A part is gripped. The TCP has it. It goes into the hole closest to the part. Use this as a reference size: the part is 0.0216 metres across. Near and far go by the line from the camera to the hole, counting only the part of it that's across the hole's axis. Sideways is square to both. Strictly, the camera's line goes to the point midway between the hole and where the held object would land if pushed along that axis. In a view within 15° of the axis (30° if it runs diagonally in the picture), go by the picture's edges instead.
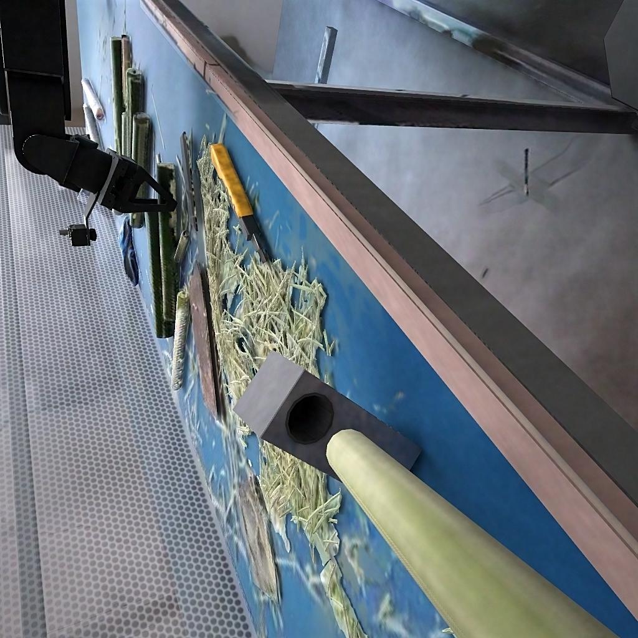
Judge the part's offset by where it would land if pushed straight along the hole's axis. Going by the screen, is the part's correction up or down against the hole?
The correction is up on the screen.
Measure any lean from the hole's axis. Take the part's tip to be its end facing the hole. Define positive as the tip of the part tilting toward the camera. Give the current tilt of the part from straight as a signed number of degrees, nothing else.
-21.8
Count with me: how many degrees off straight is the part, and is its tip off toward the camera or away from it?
21.8 degrees, away from the camera.
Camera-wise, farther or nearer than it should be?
Farther
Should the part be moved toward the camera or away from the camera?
toward the camera
